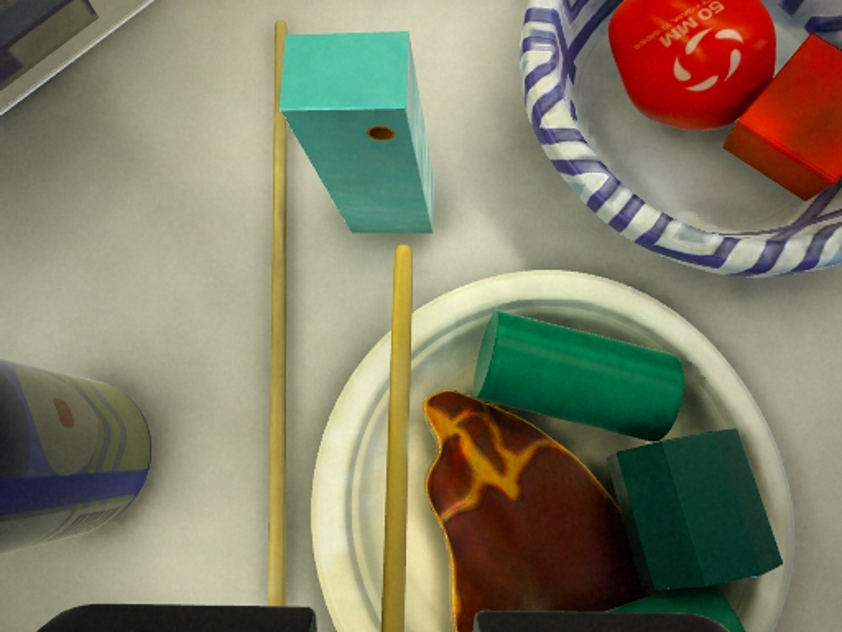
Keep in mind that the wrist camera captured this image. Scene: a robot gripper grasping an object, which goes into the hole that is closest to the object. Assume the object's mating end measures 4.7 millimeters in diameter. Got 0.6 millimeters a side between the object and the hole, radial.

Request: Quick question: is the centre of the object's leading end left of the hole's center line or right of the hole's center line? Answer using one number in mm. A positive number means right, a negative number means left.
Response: 7.1
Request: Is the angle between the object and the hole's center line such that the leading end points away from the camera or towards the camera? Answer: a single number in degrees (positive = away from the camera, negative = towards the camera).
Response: 1
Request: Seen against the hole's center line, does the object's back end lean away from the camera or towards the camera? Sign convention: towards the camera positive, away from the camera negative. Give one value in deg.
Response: 1
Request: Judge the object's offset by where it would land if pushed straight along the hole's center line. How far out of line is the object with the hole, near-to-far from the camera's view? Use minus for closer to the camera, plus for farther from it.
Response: +2.1 mm
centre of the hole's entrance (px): (380, 133)
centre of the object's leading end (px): (403, 246)
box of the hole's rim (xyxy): [368, 127, 392, 139]
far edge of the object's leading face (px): (403, 249)
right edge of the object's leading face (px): (412, 247)
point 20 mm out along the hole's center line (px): (376, 208)
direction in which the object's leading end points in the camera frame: [0.02, -0.97, 0.23]
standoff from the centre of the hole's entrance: 28.9 mm
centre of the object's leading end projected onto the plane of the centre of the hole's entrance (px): (408, 139)
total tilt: 1°
